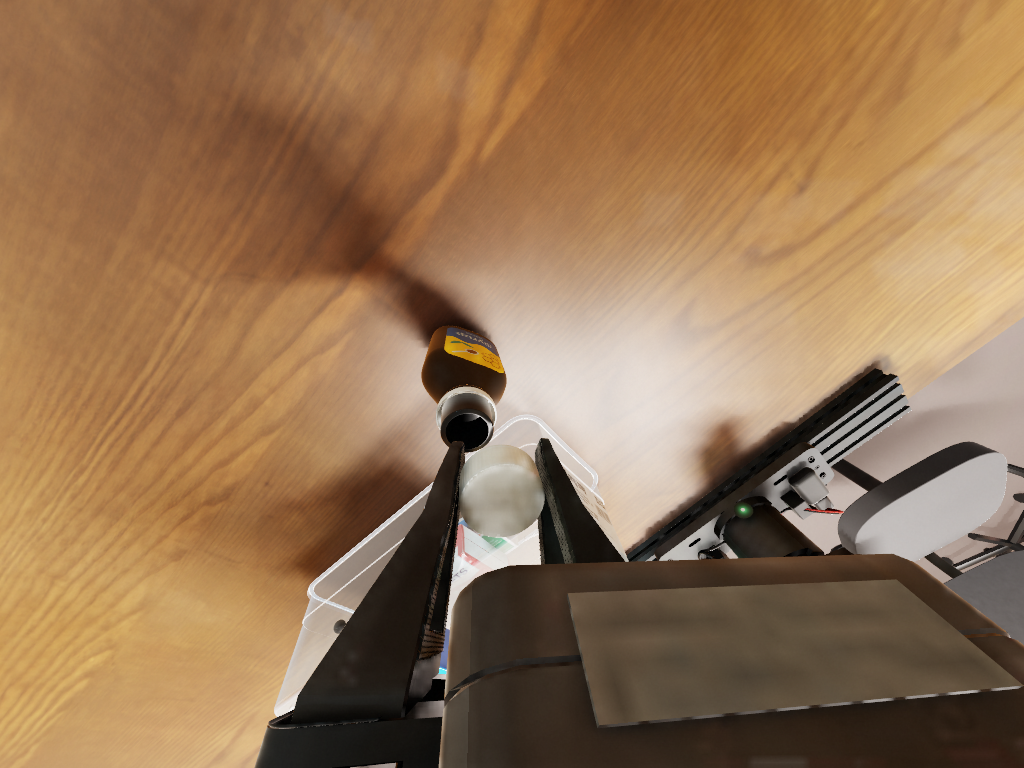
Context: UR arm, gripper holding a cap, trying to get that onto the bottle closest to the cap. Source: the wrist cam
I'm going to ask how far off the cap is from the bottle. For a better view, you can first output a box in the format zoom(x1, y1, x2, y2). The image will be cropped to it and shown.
zoom(430, 400, 620, 590)
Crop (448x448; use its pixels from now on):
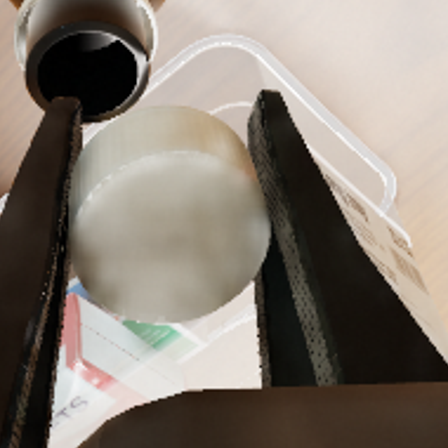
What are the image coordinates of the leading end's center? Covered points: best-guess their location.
[163, 189]
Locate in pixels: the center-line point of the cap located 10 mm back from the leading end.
[169, 226]
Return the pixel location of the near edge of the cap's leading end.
[155, 104]
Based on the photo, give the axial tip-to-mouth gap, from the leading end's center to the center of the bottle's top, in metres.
0.031
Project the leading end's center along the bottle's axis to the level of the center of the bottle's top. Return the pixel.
[145, 81]
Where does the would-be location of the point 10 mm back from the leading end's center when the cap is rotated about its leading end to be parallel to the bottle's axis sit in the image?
[170, 236]
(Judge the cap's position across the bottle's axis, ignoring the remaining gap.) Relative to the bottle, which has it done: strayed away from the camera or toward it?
away
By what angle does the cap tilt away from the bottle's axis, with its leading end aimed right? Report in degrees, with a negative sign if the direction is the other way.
0
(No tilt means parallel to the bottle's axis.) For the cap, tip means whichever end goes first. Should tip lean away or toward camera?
toward
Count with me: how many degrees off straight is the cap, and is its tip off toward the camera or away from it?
11 degrees, away from the camera.
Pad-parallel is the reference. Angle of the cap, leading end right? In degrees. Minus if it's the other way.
-1
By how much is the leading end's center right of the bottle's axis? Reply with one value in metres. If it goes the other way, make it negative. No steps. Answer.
0.011
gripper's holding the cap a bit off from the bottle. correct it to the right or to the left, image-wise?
to the left
